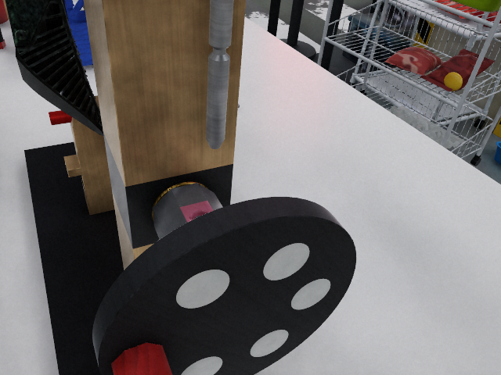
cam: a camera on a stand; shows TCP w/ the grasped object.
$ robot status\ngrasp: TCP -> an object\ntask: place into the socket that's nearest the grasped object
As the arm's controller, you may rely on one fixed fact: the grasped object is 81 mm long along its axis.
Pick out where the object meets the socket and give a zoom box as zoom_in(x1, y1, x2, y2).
zoom_in(110, 80, 310, 280)
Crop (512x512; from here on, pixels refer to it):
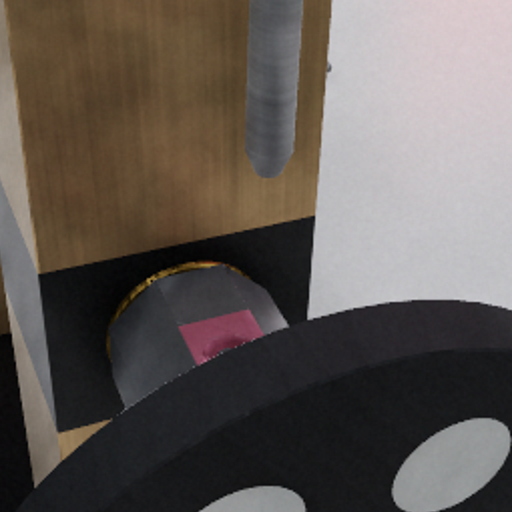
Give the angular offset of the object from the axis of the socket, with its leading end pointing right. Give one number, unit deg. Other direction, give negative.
0
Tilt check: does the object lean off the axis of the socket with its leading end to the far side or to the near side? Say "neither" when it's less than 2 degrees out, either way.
neither
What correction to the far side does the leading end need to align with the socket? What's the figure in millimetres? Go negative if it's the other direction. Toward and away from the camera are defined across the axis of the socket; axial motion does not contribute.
-1
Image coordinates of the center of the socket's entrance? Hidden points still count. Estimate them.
(233, 353)
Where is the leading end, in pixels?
(267, 172)
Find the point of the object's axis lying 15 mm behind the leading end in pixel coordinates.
(273, 67)
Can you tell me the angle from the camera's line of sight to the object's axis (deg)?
55 degrees
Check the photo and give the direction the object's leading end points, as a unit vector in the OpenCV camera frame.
[-0.09, 0.76, 0.64]
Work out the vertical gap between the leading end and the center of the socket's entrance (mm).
31 mm
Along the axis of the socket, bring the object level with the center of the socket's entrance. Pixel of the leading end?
(260, 351)
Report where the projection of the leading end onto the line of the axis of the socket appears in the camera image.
(237, 174)
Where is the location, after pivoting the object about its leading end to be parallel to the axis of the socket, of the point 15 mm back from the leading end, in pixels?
(272, 66)
